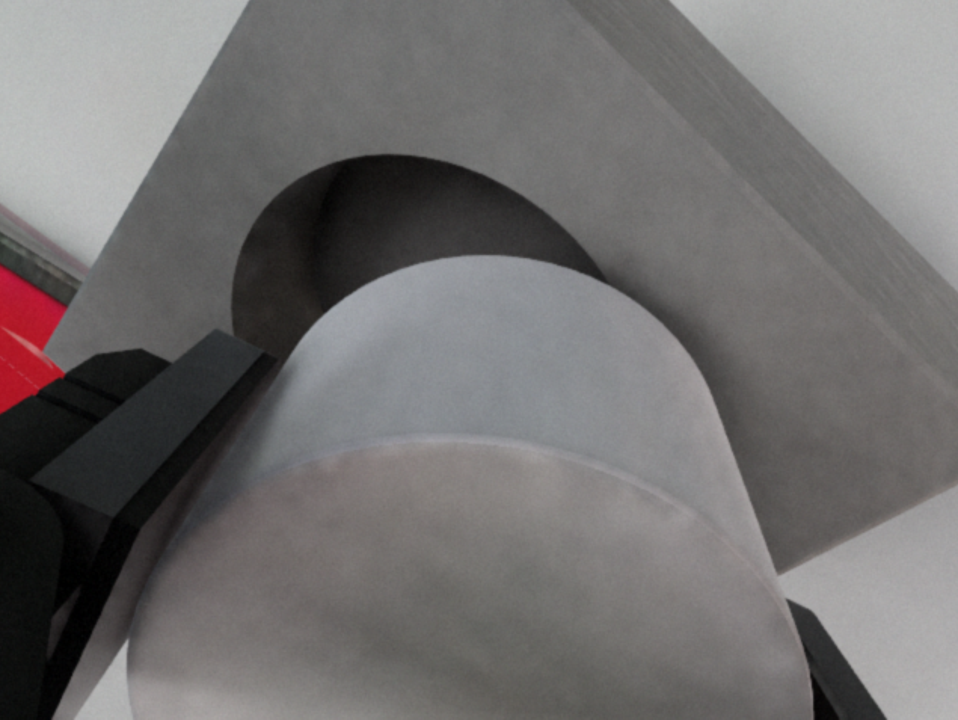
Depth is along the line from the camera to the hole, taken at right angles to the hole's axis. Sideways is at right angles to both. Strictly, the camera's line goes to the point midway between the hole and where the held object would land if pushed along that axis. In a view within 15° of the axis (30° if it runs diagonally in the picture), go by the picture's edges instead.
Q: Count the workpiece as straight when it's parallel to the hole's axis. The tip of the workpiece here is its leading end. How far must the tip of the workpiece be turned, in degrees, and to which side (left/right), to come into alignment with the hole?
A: 12 degrees, right
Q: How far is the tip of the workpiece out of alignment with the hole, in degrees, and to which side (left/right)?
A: 12 degrees, left
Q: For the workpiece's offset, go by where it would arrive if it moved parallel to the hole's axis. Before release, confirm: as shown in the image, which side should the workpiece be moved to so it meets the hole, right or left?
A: Left
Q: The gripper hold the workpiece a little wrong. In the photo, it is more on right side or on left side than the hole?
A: Right side
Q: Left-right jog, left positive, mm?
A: 13.9 mm
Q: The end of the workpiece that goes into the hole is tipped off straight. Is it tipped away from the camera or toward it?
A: away
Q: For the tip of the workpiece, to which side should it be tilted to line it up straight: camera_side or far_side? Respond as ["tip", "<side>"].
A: ["tip", "camera_side"]
